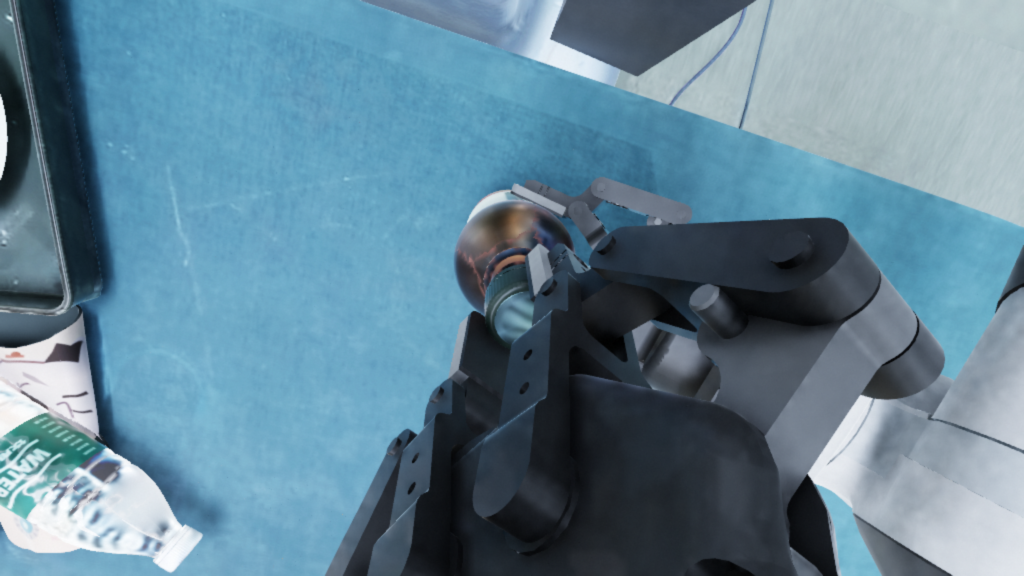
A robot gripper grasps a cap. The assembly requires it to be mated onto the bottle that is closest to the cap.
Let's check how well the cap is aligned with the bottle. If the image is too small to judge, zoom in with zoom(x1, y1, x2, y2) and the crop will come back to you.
zoom(430, 210, 590, 370)
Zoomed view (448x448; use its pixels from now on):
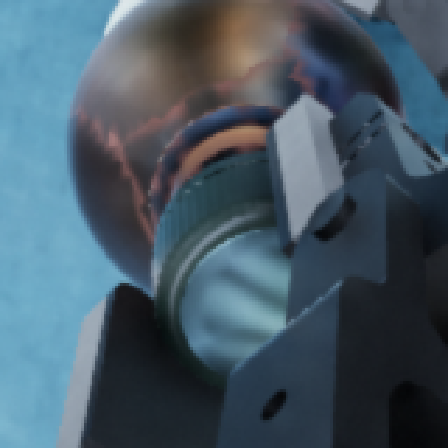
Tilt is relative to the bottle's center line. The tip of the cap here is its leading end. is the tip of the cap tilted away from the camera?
no
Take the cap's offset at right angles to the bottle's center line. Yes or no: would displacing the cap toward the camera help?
No
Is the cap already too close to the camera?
Yes
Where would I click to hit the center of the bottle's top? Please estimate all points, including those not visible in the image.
(254, 226)
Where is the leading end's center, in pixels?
(260, 245)
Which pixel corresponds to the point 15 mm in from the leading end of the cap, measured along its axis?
(273, 306)
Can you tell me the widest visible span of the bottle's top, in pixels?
168 px
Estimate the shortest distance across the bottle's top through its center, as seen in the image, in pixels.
160 px
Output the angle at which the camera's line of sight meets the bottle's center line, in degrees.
16 deg
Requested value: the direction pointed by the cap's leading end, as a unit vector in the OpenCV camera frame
[-0.09, -0.48, 0.87]
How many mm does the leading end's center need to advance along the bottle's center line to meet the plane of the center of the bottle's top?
19.9 mm
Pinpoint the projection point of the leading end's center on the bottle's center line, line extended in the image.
(263, 265)
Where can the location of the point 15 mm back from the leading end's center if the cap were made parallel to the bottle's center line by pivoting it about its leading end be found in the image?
(268, 279)
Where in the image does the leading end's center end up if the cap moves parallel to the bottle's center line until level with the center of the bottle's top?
(251, 208)
